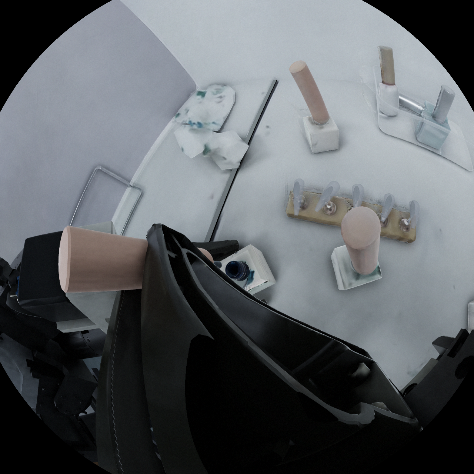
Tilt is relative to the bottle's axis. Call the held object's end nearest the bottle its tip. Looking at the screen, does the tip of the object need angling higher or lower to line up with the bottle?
Lower

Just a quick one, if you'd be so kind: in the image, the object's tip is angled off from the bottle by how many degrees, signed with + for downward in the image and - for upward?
-6°

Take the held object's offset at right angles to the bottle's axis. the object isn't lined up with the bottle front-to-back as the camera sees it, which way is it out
back, away from the camera

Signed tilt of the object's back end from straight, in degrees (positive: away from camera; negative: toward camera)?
-9°

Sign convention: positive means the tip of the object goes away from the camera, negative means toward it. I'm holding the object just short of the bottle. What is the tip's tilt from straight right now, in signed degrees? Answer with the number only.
9

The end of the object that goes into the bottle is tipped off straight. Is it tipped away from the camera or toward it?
away
